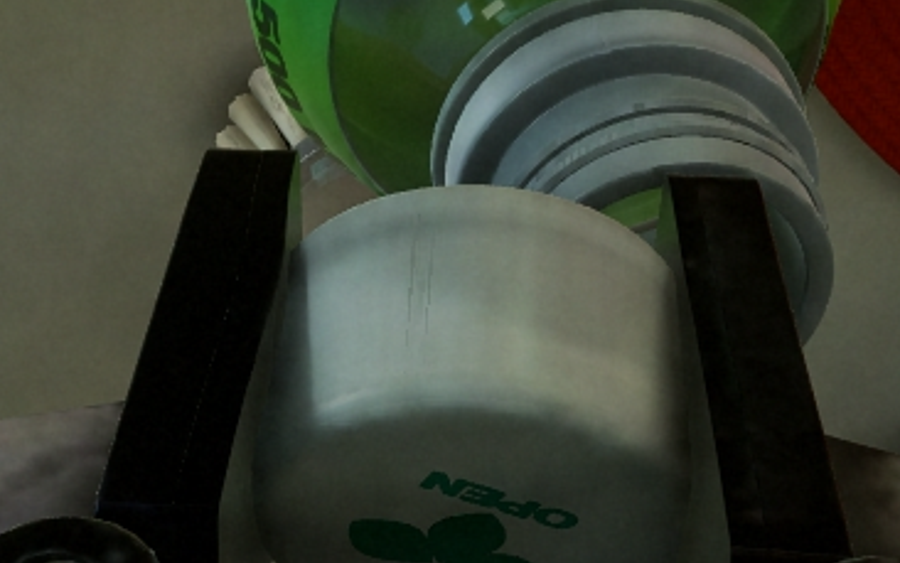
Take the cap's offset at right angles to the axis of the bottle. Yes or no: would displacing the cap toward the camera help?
No

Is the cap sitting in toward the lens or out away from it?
in

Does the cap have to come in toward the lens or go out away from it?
out

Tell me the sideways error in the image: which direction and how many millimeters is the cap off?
Left, 14.2 mm

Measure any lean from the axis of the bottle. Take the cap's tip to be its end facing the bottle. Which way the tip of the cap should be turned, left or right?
It should be turned to the left.

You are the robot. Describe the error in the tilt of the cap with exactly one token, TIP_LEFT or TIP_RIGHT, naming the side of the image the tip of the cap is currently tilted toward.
TIP_RIGHT

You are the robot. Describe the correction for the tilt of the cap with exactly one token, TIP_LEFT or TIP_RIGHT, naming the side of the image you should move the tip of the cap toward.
TIP_LEFT

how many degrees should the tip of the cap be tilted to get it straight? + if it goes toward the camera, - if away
-11°

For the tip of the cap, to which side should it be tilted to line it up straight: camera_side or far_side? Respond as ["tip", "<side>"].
["tip", "far_side"]

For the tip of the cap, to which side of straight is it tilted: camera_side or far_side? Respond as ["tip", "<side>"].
["tip", "camera_side"]
